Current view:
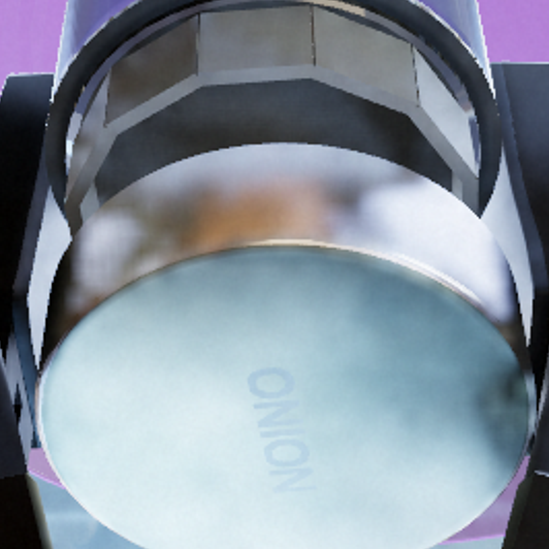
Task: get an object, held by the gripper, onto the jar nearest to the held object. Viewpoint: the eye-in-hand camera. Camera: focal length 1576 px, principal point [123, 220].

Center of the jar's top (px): [271, 232]
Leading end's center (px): [280, 328]
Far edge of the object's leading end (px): [282, 483]
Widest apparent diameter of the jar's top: 415 px
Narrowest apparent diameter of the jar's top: 308 px
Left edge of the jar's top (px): [65, 234]
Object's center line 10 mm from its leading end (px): [281, 407]
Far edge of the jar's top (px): [273, 375]
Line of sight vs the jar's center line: 42°
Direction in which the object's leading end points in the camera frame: [0.06, -0.64, 0.77]
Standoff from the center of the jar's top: 2.7 mm
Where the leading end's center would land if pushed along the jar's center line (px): [280, 308]
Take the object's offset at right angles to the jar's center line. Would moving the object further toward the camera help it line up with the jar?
Yes
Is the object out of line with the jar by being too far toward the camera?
No
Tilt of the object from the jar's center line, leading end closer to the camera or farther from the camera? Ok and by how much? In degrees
1° farther
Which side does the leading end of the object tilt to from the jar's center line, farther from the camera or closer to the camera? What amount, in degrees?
1° farther
